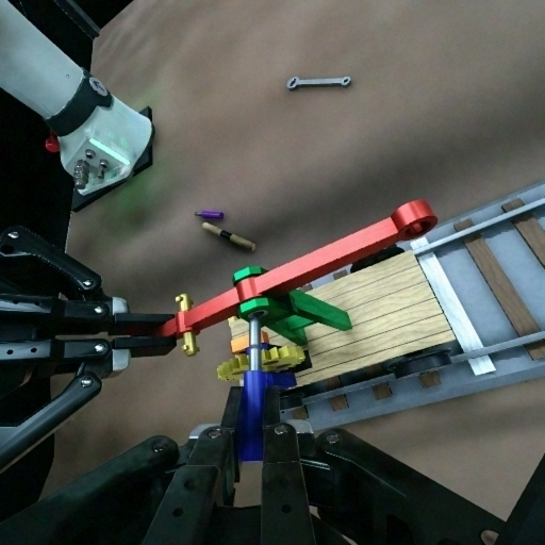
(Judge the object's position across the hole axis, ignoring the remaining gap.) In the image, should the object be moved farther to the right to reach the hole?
Yes
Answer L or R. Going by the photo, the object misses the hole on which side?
L
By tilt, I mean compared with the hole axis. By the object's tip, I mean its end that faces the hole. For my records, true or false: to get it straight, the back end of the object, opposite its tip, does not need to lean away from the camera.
False
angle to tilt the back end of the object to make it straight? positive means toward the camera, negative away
-5°
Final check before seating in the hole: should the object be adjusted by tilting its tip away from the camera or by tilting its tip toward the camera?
It should be adjusted by tilting its tip 5° toward the camera.
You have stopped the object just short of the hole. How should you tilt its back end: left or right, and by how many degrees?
Right, 11°
